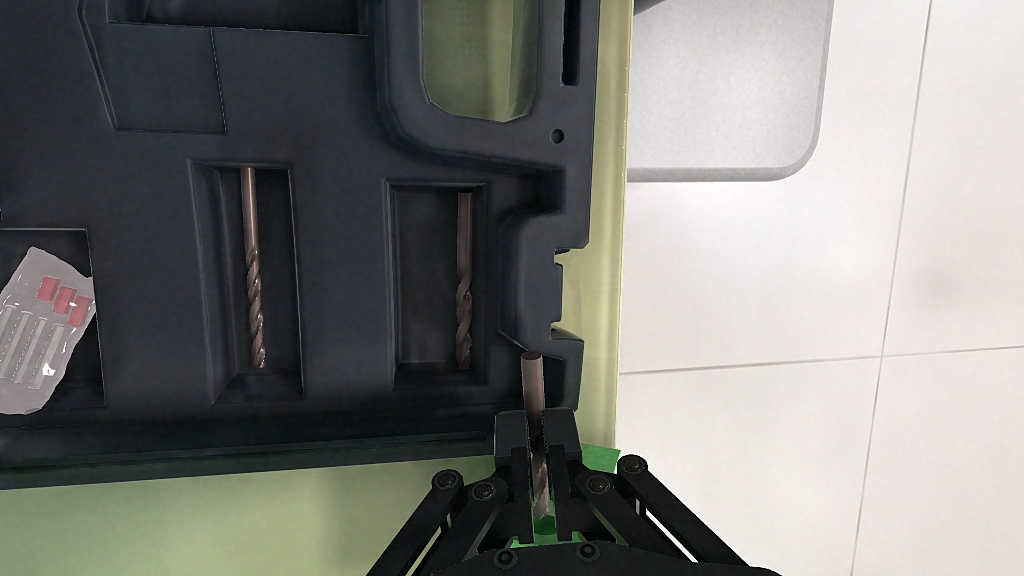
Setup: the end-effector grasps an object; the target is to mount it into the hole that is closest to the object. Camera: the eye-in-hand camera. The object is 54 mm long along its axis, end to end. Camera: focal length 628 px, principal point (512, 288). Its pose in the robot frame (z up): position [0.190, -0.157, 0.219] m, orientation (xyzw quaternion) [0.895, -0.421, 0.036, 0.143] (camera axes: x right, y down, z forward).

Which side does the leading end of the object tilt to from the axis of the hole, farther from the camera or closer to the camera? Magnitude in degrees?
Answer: 9° farther
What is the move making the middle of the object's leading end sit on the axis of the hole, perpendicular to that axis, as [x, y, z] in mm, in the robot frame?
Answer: [0.5, -0.6, -0.1]
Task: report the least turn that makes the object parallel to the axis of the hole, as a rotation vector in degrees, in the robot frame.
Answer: [-4, 5, -7]
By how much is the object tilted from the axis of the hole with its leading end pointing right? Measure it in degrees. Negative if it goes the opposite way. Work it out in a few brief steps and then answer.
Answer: Leading end at (541, 517)
50 mm back along its center line: (531, 367)
If it were straight, that would be at (549, 356)
The difference has a component of 17.0 px left
At about 3.67 px/mm, that's 17.0 / 3.67 = 4.6 mm
Its rear end leans asin(4.6 / 50) = 5° that way, so its leading end points right
Final answer: 5
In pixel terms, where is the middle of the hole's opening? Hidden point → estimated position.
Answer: (544, 524)
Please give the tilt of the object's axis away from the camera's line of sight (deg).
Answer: 49
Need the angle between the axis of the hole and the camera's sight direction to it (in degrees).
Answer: 57
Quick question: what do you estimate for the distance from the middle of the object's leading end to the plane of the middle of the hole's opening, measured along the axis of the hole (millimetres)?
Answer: 2.5
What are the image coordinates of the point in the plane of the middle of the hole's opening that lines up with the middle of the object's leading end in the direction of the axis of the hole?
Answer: (541, 524)
